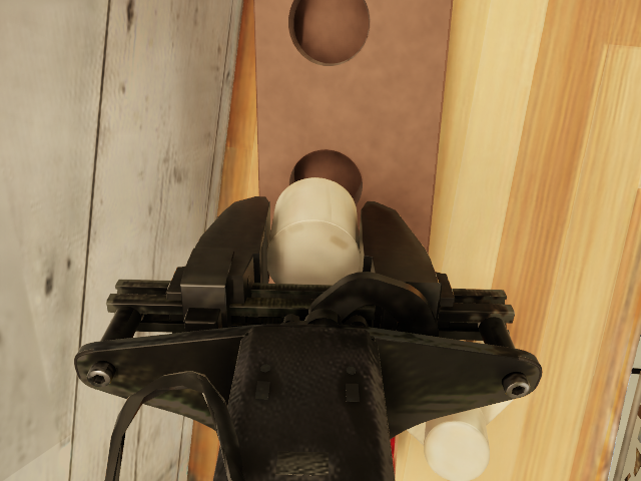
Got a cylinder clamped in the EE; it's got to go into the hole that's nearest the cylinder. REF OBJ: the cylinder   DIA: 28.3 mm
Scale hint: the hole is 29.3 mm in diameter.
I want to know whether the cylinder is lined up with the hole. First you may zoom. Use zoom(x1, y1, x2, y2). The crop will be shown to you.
zoom(220, 100, 430, 310)
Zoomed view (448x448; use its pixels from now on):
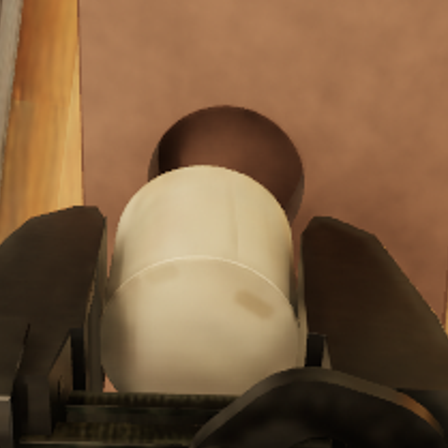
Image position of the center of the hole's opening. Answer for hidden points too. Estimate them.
(225, 183)
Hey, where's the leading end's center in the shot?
(204, 245)
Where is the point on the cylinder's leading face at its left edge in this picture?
(117, 230)
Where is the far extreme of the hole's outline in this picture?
(210, 256)
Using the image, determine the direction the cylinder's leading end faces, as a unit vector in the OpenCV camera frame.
[0.01, -0.51, 0.86]
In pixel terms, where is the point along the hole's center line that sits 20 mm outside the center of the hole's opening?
(219, 215)
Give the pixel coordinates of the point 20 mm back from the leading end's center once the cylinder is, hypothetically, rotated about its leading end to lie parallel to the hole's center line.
(194, 289)
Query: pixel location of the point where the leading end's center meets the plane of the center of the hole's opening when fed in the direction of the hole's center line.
(215, 192)
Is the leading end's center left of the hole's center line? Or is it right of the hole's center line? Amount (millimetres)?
1.5 mm left
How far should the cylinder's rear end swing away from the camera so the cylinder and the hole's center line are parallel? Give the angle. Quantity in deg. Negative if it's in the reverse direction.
-9
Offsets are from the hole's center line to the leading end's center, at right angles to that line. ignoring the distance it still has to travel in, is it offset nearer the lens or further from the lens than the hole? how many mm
further from the lens, 2.0 mm
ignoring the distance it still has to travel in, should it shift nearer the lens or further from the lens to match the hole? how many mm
nearer the lens, 2.0 mm
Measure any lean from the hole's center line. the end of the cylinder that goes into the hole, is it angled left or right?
left
